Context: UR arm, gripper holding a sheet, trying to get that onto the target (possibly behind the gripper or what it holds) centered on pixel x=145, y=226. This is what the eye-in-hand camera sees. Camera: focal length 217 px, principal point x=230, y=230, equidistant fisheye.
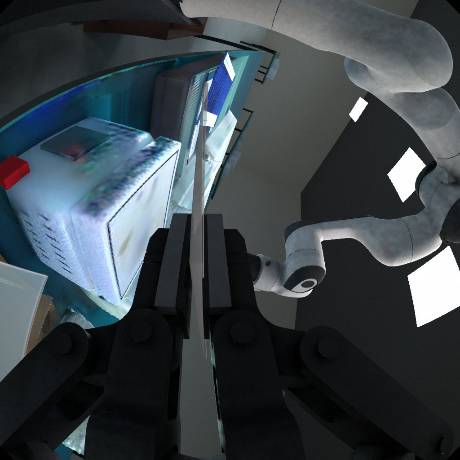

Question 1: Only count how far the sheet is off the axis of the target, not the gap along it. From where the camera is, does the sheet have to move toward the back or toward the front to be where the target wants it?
back
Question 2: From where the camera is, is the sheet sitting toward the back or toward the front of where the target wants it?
front
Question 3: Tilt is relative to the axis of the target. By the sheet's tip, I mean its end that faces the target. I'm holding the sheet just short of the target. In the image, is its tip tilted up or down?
Down
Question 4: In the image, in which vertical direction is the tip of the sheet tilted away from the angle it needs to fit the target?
Down
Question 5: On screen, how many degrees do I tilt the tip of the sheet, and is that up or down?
22°, up
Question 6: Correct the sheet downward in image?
Yes
